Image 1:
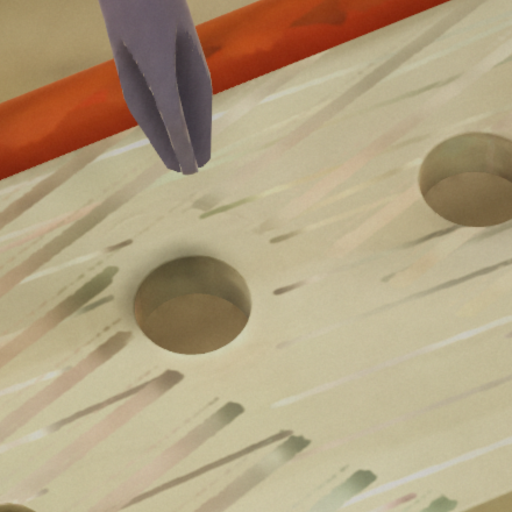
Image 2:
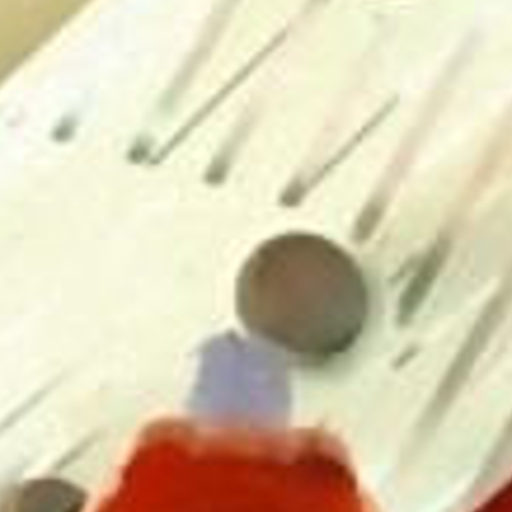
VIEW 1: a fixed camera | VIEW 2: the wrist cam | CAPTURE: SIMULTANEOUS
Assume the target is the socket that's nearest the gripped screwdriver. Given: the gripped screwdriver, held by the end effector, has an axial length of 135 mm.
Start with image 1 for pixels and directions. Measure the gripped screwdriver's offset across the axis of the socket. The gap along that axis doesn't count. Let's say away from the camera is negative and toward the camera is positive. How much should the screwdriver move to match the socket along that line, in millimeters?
+2.2 mm
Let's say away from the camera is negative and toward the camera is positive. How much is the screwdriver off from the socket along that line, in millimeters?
-2.2 mm
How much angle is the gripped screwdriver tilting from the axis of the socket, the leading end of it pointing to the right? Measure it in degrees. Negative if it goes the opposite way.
8
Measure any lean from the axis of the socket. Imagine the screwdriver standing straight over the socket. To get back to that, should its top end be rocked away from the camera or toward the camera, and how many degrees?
Toward the camera, 14 degrees.
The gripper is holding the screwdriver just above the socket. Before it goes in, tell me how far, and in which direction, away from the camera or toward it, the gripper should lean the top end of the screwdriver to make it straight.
14 degrees, toward the camera
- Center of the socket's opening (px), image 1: x=192, y=304
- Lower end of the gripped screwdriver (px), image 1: x=189, y=164
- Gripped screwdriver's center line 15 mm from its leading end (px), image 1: x=162, y=68
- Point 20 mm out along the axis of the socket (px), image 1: x=182, y=215
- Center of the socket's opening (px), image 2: x=298, y=299
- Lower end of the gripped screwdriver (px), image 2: x=238, y=351
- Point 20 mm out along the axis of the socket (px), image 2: x=259, y=317
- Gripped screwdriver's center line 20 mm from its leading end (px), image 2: x=237, y=417
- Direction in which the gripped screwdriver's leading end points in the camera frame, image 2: [0.04, -0.05, 1.00]
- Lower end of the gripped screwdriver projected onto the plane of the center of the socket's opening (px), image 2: x=294, y=322
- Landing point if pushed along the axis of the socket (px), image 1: x=202, y=288
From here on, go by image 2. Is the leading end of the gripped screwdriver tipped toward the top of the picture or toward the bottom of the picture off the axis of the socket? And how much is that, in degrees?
10° up
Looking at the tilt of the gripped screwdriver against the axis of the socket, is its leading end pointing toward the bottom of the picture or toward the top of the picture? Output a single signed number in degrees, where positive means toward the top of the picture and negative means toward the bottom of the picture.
10
